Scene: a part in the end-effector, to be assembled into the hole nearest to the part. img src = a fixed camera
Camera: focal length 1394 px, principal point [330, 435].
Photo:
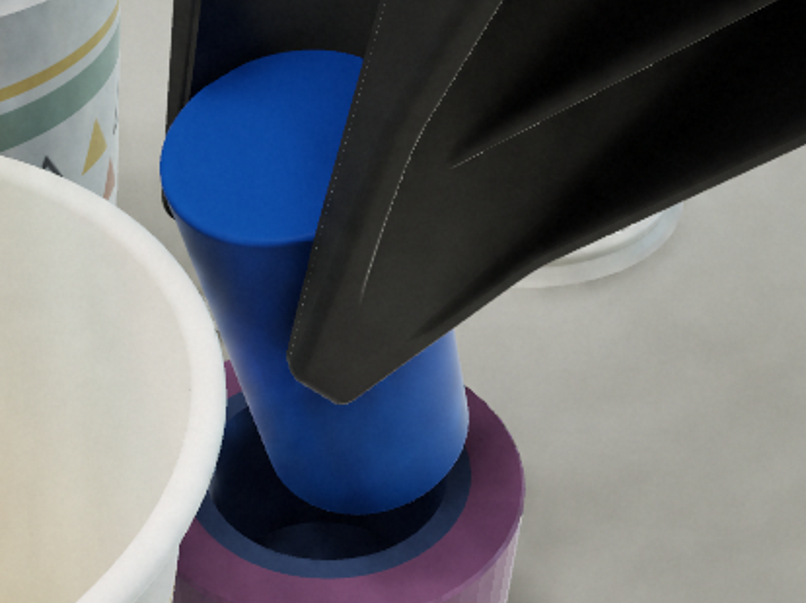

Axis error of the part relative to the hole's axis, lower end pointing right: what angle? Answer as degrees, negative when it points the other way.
11
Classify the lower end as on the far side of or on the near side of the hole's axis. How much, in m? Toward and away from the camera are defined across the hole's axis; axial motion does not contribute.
0.003 m to the far side
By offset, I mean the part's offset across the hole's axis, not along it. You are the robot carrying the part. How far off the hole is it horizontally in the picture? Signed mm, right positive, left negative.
+6 mm
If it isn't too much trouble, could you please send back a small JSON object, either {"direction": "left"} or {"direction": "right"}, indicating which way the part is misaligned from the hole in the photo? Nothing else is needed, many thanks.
{"direction": "right"}
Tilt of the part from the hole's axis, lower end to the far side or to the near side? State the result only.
Far side
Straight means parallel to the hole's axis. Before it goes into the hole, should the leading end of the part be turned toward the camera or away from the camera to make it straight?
toward
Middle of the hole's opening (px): [327, 467]
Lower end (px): [366, 426]
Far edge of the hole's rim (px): [332, 385]
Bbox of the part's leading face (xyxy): [267, 343, 468, 516]
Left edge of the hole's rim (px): [204, 461]
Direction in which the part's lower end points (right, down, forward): [0.17, 0.53, 0.83]
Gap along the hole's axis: 0.006 m
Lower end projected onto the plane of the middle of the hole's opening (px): [365, 454]
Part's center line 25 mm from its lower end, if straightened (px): [375, 291]
